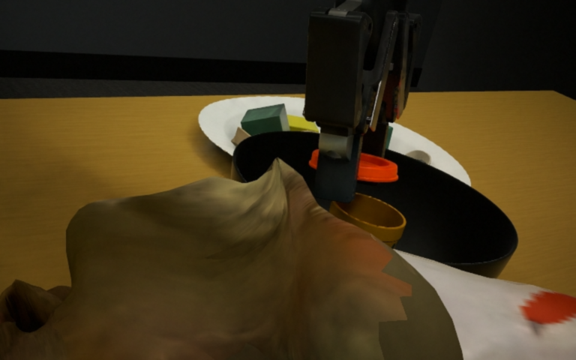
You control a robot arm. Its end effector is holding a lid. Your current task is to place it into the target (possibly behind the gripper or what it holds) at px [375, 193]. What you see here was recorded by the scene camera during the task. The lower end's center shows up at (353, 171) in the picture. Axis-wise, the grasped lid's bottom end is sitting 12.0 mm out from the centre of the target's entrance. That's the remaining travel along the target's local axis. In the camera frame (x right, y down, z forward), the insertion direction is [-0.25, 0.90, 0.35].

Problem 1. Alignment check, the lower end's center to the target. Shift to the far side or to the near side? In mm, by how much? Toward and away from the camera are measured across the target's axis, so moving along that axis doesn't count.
9.8 mm to the far side

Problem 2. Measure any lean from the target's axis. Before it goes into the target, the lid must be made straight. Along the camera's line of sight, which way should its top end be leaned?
Toward the camera

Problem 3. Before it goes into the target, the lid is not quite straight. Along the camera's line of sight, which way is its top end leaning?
Away from the camera

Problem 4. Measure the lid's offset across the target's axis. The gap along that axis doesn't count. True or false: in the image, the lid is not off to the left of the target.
False

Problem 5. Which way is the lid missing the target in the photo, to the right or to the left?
It's missing it to the left.

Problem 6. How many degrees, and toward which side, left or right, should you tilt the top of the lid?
6 degrees, right

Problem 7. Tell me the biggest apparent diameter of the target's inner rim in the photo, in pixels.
290

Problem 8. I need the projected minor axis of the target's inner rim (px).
99

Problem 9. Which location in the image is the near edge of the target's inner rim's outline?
(360, 248)

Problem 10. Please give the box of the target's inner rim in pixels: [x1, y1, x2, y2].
[235, 136, 515, 264]

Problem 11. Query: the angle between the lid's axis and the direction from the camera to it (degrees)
81

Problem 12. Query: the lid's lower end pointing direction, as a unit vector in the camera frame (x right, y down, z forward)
[-0.17, 0.97, 0.18]

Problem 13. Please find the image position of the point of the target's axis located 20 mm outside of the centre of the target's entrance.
(385, 161)

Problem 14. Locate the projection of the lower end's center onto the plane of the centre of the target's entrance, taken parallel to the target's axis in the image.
(347, 190)
